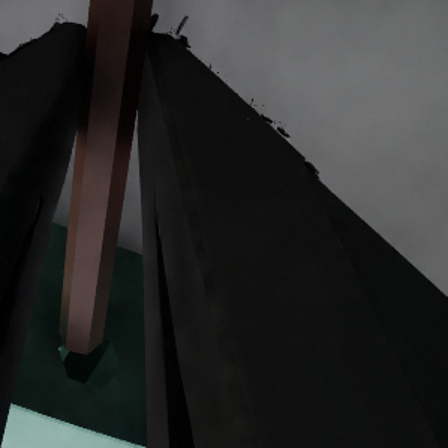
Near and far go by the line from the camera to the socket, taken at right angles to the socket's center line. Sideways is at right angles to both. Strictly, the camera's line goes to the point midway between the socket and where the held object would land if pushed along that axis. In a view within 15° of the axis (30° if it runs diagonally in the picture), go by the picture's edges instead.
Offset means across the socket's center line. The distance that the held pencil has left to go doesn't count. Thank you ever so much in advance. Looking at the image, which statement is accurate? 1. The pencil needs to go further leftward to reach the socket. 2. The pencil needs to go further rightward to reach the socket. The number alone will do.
2

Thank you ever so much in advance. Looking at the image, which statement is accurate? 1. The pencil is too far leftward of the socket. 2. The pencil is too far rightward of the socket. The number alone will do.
1

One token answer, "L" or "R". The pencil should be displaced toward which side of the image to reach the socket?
R

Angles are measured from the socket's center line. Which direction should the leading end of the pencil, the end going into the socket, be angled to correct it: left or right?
left

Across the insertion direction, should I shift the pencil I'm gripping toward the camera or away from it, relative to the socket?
I should shift it toward the camera.

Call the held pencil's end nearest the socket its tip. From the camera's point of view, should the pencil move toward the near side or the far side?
Toward the near side.
